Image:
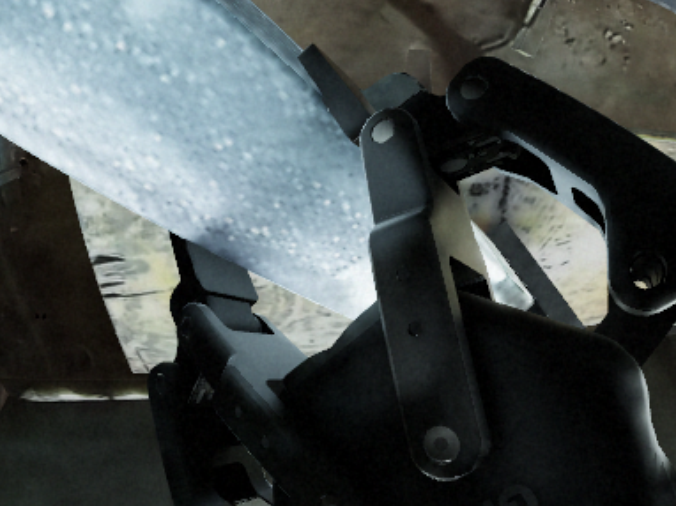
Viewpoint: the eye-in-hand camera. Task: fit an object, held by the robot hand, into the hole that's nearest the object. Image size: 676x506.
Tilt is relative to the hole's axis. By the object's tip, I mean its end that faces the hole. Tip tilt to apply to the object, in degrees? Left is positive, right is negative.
+6°
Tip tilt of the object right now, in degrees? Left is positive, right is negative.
-6°
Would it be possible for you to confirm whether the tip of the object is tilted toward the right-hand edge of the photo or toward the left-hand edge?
It is tilted toward the right-hand edge.
